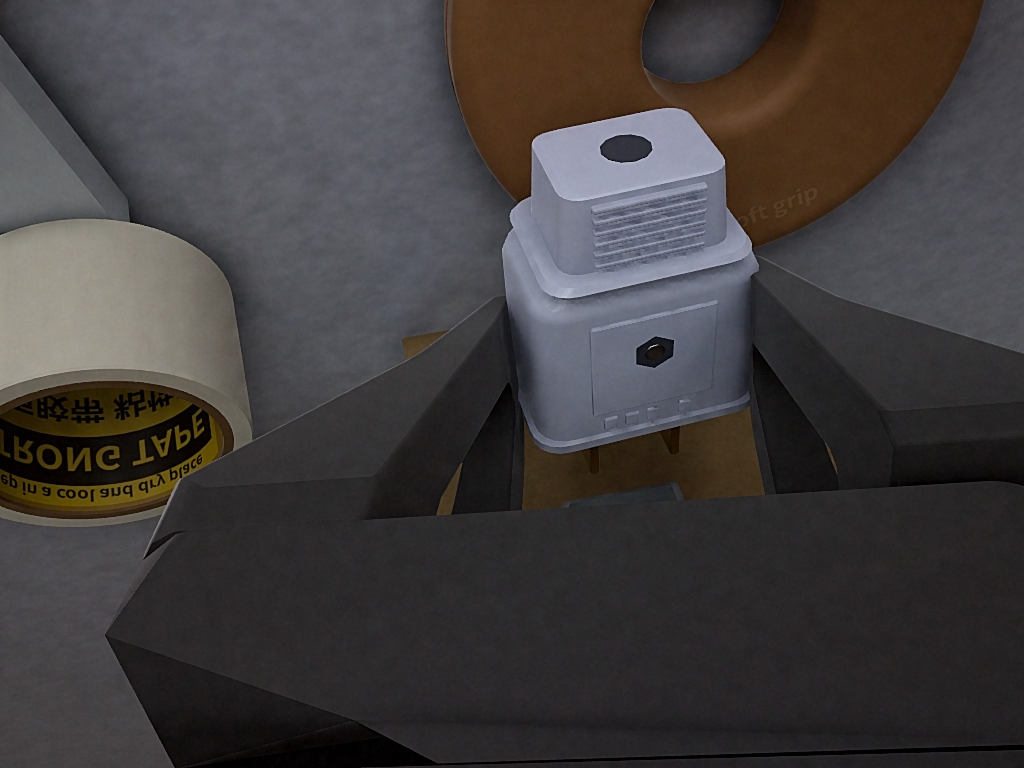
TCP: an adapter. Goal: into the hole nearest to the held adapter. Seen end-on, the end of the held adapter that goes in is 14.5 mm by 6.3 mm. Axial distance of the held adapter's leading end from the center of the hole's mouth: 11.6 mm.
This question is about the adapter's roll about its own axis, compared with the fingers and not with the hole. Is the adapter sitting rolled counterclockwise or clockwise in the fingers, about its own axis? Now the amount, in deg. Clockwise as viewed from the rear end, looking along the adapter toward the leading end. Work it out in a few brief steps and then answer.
Across its leading end, its midline runs from (585, 461) to (672, 440)
Square in the fingers, that would run from (583, 452) to (675, 449)
So it's rolled about 16° counterclockwise
Answer: counterclockwise, 16°

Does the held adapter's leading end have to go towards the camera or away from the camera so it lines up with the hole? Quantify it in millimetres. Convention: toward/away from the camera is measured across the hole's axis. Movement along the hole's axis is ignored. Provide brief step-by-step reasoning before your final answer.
Leading end at (629, 450), hole at (627, 514)
Gap along the axis ≈ 11.6 mm
Pushed straight in, it lands at (628, 500)
Its miss has a component of 14.7 px away from the camera
Scale that way ≈ 4.61 px/mm
Offset = 14.7 / 4.61 = 3.2 mm
Answer: towards, 3.2 mm

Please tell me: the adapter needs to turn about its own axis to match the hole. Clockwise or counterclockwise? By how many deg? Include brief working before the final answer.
Across its leading end, its midline runs from (585, 461) to (672, 440)
Matched to the hole, that would run from (584, 459) to (673, 442)
So it's rolled about 4° counterclockwise
Answer: clockwise, 4°

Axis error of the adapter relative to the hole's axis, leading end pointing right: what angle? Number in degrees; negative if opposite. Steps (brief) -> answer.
Leading end at (629, 450)
50 mm back along its center line: (626, 180)
If it were straight, that would be at (631, 174)
The difference has a component of 4.8 px left
At about 7.97 px/mm, that's 4.8 / 7.97 = 0.6 mm
Its rear end leans asin(0.6 / 50) = 1° that way, so its leading end points right
Answer: 1

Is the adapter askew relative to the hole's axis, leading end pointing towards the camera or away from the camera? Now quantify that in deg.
away, 1°

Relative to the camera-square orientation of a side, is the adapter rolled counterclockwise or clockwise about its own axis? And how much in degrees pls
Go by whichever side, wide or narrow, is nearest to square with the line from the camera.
counterclockwise, 18°

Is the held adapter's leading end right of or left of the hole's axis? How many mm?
right, 0.2 mm

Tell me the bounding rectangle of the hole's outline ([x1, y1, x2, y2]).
[568, 484, 688, 546]

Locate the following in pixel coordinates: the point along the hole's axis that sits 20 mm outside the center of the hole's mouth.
(627, 427)

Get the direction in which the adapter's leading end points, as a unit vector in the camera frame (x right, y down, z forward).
[0.08, 0.72, 0.68]
